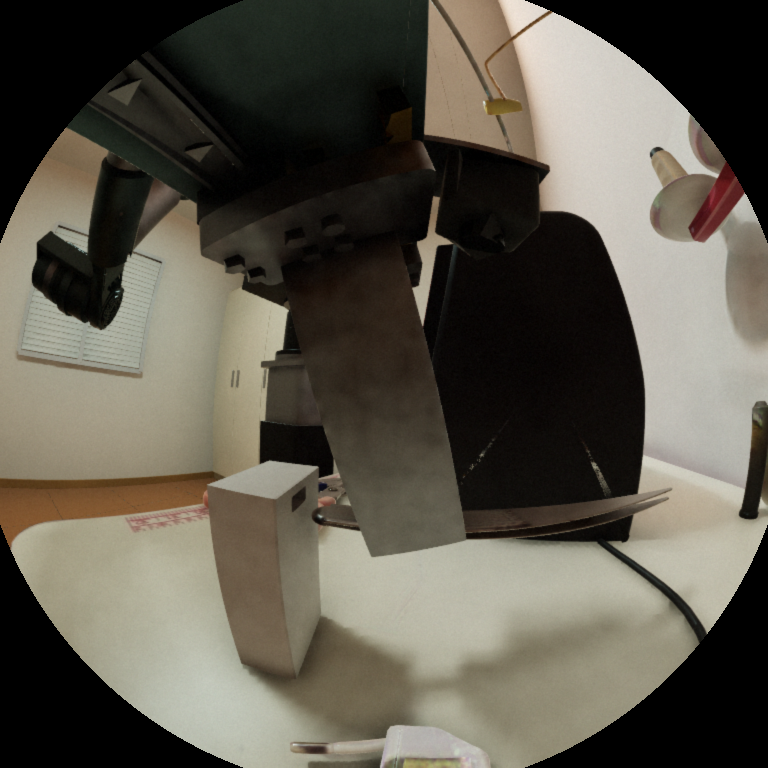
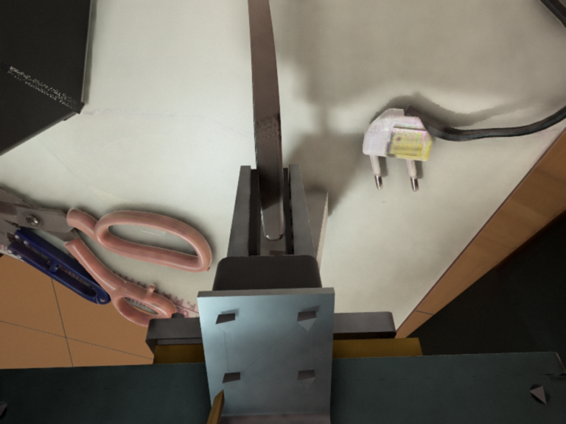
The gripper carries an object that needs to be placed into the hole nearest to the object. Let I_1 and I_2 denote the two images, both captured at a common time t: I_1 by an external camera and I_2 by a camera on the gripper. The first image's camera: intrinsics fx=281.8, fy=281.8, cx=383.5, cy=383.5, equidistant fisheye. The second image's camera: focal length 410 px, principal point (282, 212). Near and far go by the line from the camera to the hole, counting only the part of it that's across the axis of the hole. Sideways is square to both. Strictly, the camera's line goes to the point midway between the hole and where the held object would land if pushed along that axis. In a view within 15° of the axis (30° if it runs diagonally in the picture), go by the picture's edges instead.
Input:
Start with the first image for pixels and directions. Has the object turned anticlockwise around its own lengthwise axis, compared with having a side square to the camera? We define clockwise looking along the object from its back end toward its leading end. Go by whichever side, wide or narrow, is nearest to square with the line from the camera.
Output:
yes
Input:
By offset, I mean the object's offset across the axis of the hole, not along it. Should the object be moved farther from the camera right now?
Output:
No
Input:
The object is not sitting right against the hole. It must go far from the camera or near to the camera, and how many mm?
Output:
Near to the camera, by 5.8 mm.
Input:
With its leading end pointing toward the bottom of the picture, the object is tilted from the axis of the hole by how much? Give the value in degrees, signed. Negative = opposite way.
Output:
-1
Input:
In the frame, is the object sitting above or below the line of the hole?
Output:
Below
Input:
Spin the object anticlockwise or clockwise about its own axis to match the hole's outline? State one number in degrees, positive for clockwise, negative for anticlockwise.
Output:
12
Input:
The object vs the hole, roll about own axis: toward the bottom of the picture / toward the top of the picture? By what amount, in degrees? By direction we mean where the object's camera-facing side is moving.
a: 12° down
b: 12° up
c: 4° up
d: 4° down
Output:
a
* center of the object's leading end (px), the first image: (312, 512)
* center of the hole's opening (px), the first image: (299, 498)
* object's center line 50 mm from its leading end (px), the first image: (483, 523)
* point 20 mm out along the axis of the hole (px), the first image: (372, 506)
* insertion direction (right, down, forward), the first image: [-1.00, -0.05, 0.04]
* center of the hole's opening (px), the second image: (281, 253)
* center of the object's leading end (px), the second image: (274, 242)
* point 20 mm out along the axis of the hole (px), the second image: (278, 217)
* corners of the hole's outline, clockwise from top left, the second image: (269, 250), (295, 251), (293, 257), (267, 256)
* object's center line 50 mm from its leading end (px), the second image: (266, 141)
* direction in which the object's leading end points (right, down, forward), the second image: [0.05, 0.85, 0.52]
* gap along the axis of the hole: 2.5 mm
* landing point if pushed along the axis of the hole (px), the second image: (274, 246)
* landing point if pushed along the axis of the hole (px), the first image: (303, 511)
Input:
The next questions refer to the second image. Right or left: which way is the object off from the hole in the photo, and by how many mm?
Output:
Left, 2.9 mm
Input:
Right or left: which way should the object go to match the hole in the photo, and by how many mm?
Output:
Right, 2.9 mm
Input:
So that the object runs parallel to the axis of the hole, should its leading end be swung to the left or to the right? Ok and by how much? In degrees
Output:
0°
